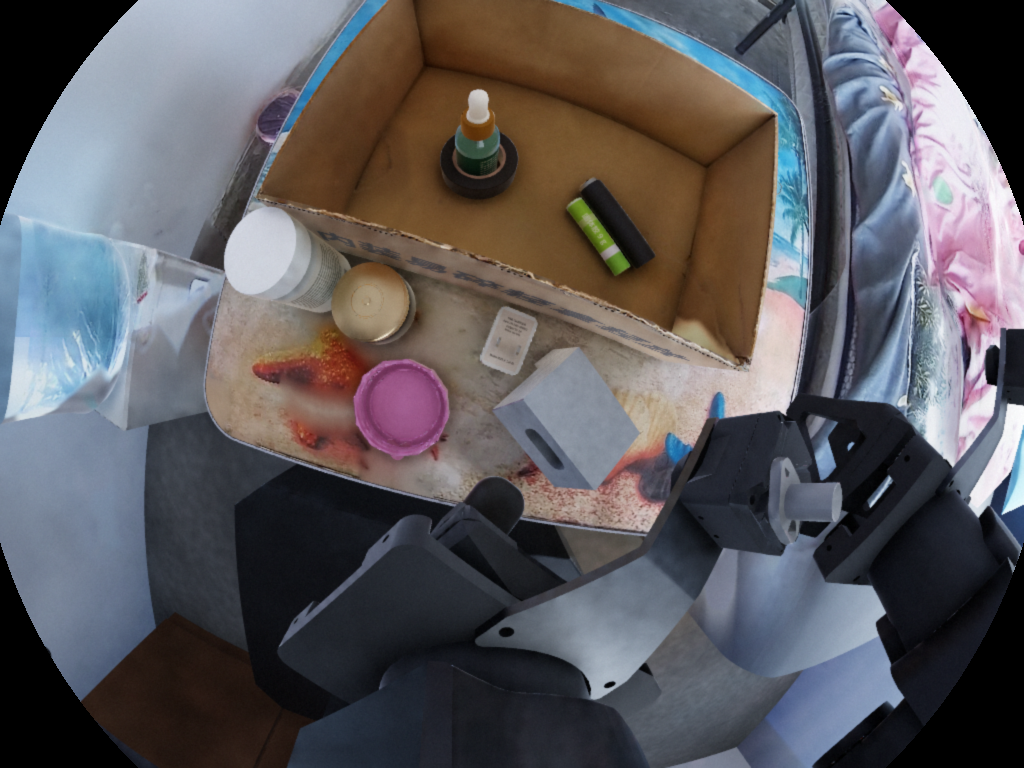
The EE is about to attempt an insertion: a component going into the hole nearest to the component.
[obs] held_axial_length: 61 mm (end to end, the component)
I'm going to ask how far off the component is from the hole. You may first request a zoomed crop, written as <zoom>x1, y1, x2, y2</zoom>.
<zoom>450, 410, 600, 560</zoom>
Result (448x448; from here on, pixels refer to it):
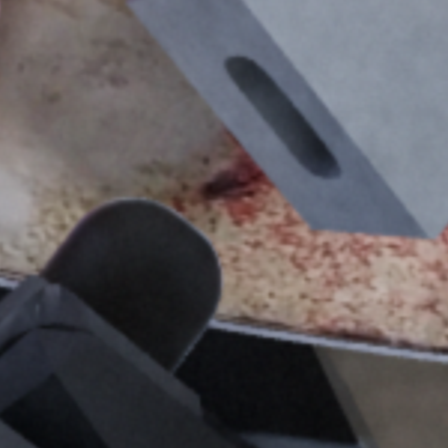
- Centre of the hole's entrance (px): (283, 119)
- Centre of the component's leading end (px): (184, 220)
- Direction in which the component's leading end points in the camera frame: [0.58, -0.73, 0.37]
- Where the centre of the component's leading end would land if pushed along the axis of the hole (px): (293, 107)
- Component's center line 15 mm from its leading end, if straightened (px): (123, 280)

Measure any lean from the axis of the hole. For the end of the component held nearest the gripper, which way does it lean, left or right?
right

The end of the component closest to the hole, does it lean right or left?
It leans left.

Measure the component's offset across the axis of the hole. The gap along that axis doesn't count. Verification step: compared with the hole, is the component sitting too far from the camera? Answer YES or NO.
NO

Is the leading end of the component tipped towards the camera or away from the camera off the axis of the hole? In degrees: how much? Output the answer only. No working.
6.3° towards

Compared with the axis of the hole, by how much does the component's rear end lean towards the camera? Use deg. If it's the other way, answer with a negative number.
-6.3
